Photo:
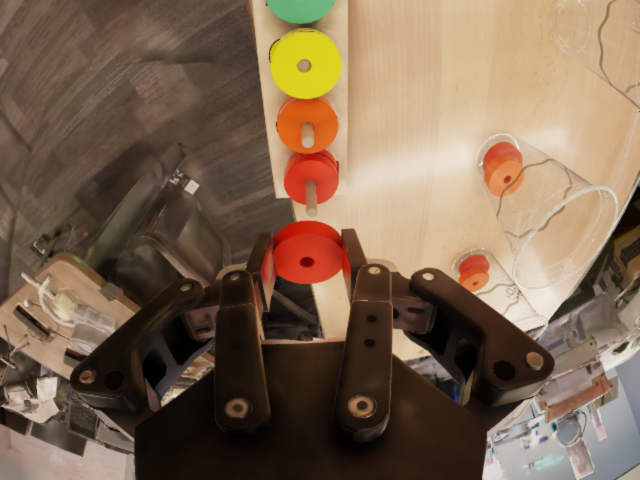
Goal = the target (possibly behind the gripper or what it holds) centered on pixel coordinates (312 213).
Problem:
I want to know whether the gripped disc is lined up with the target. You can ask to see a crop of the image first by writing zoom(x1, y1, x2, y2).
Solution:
zoom(250, 200, 360, 310)
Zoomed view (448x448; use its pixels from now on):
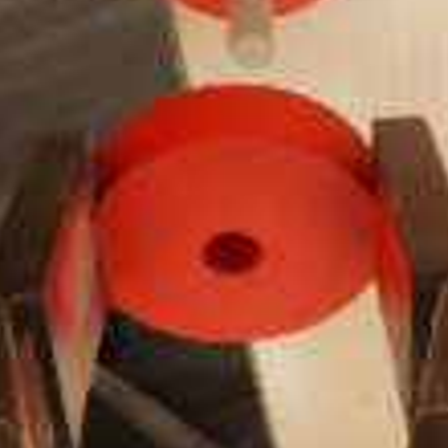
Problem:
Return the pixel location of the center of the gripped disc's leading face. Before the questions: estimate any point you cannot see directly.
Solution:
(234, 191)
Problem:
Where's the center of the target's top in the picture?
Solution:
(253, 54)
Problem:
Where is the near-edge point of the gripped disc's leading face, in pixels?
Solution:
(227, 80)
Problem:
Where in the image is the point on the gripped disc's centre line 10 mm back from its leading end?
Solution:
(236, 250)
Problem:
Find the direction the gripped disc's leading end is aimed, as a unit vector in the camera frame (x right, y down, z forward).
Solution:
[-0.05, -0.69, 0.72]
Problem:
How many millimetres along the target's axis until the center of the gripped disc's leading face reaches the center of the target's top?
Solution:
30 mm
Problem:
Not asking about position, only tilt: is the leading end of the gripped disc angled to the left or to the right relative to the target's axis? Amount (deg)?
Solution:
0 degrees
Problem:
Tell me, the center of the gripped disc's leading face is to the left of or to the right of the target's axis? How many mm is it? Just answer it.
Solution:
4 mm left
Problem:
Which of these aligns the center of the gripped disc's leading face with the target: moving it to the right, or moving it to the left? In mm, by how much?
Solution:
4 mm right
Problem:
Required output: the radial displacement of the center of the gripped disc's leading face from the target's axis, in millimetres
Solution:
4
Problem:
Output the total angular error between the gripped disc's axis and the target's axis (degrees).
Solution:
0
